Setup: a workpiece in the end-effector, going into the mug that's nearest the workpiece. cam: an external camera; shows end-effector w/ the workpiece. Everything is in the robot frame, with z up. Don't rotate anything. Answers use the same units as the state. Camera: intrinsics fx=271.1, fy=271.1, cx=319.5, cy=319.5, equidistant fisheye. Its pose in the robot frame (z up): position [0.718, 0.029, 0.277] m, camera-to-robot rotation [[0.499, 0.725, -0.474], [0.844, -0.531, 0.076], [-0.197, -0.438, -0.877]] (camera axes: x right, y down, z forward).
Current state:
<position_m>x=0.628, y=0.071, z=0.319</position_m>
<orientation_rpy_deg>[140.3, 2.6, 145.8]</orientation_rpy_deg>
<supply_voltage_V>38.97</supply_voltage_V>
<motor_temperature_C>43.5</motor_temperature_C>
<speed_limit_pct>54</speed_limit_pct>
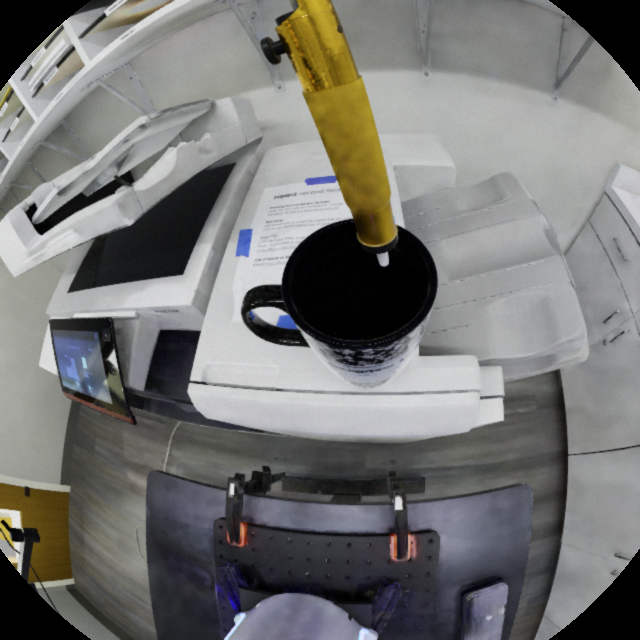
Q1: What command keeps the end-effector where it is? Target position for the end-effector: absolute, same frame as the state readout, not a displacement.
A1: x=0.628, y=0.071, z=0.319
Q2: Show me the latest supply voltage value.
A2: 38.97 V
